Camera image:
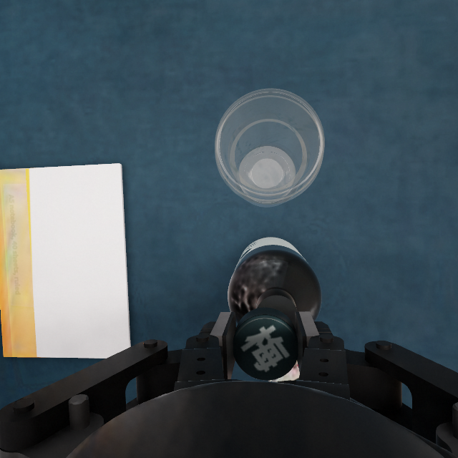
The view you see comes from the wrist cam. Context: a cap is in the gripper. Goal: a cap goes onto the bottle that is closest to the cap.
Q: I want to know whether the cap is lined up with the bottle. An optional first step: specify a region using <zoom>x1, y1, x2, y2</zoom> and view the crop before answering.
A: <zoom>210, 260, 340, 390</zoom>
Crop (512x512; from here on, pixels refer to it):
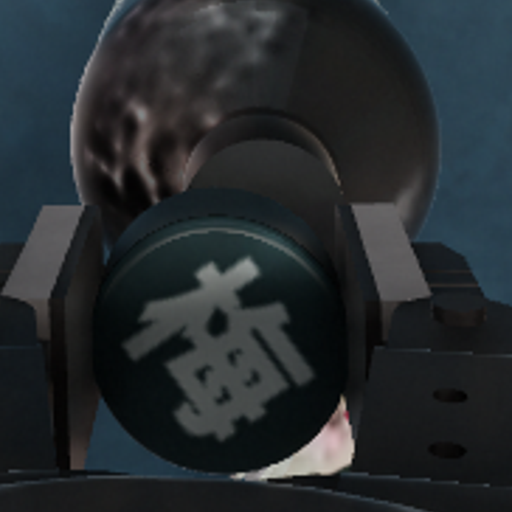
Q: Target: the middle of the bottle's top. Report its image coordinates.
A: (263, 222)
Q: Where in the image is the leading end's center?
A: (219, 306)
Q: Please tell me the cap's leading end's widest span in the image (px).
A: 246 px
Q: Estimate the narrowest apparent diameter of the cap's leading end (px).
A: 236 px
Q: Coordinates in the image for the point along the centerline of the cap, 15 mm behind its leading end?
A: (218, 348)
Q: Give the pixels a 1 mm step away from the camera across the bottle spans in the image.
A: 6.9
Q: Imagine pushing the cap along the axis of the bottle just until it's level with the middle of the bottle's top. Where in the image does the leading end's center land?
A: (219, 232)
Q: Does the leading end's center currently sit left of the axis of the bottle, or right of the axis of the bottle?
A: Left
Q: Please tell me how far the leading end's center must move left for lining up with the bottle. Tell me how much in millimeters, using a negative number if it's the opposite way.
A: -6.5
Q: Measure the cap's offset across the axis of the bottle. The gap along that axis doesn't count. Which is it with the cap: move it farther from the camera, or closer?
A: Move it closer to the camera, 1.2 mm.
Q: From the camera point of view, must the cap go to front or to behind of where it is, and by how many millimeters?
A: To front, 1.2 mm
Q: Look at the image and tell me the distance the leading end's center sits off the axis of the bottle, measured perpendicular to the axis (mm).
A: 6.6 mm
